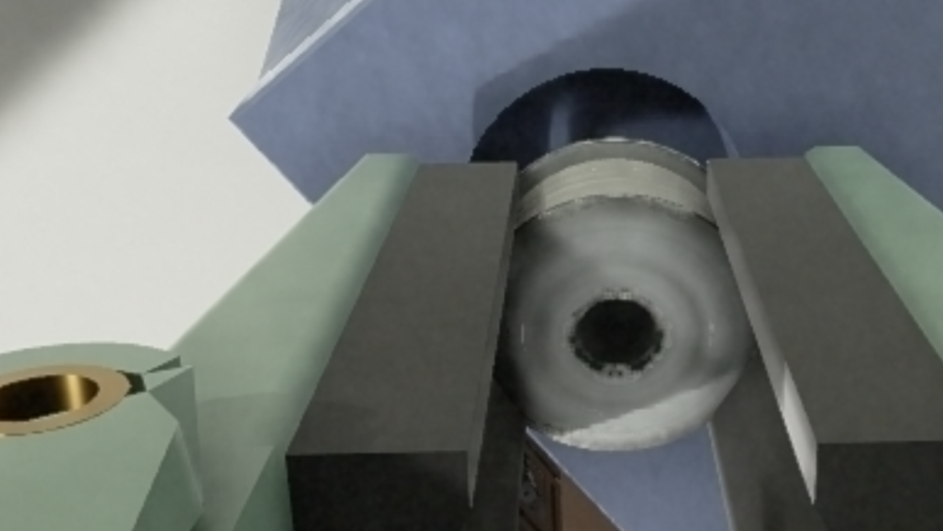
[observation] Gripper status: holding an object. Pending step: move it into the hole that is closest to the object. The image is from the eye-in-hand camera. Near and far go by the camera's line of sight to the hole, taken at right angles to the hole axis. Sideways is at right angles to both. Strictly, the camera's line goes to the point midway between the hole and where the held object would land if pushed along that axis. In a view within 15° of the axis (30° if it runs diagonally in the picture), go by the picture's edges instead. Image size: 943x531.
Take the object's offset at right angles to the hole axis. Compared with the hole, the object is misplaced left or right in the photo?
Left

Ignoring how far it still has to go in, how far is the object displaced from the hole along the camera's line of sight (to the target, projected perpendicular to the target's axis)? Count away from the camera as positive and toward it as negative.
+2 mm

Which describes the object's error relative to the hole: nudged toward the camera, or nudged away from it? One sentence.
It's nudged away from the camera.

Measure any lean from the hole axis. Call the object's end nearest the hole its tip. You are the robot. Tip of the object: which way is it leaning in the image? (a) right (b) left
a

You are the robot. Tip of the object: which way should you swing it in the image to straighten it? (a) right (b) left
b

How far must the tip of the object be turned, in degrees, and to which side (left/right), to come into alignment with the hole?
9 degrees, left

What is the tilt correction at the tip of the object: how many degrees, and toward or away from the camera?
8° away from the camera

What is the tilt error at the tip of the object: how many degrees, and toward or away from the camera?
8° toward the camera
